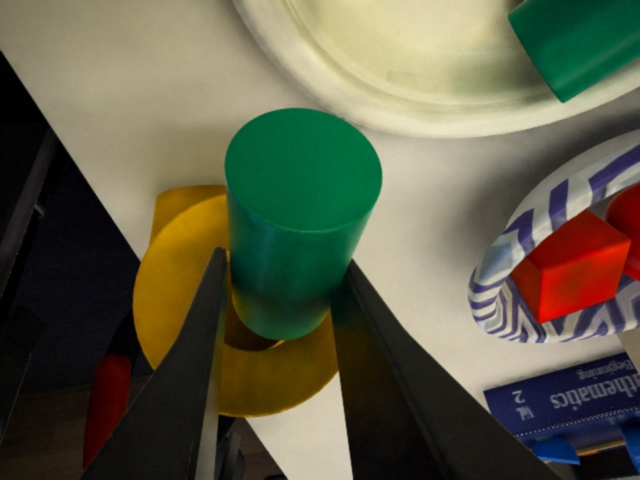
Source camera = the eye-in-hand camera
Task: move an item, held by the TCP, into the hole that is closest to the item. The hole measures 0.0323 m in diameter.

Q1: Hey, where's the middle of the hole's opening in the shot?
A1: (254, 296)

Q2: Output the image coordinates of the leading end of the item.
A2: (282, 292)

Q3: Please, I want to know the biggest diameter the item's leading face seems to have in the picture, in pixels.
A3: 99 px

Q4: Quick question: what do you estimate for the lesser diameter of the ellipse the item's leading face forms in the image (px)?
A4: 91 px

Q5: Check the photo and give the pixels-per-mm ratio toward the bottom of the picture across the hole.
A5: 3.3

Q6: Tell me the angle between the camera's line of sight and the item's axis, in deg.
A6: 24°

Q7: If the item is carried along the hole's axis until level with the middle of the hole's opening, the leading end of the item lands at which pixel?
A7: (279, 295)

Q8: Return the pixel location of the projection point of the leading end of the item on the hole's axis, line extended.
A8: (256, 293)

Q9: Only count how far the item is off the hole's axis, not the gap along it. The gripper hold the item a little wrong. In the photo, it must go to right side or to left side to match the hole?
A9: Left side

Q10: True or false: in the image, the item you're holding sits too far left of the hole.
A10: False

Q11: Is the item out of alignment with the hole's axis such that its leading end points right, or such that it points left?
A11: right

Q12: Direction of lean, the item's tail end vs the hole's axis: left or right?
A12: left

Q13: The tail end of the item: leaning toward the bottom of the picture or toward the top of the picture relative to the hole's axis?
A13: up

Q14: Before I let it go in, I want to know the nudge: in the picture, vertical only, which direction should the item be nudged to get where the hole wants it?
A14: Down
